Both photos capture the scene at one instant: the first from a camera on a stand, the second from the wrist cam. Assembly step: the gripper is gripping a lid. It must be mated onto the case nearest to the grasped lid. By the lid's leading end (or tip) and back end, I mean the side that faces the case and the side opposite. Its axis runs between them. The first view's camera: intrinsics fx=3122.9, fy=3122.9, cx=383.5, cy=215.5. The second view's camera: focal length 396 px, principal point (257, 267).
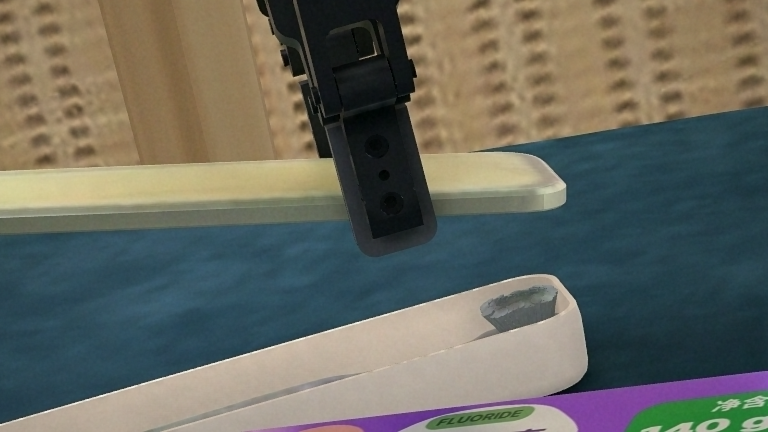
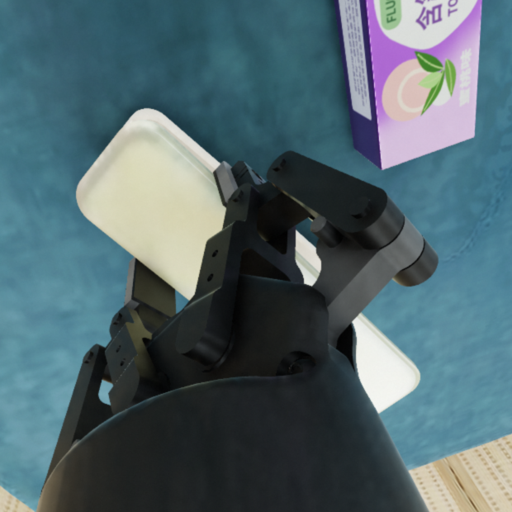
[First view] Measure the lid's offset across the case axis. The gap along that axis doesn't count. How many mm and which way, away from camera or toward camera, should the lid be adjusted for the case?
1.8 mm away from the camera.
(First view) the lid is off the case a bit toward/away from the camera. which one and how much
toward, 1.8 mm
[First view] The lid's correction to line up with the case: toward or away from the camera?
Away
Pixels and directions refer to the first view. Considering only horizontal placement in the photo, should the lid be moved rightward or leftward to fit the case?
It should be moved leftward.
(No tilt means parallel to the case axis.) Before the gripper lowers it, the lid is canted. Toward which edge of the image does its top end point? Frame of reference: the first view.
Right
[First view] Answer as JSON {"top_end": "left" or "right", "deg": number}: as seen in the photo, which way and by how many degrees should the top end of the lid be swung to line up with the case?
{"top_end": "left", "deg": 14}
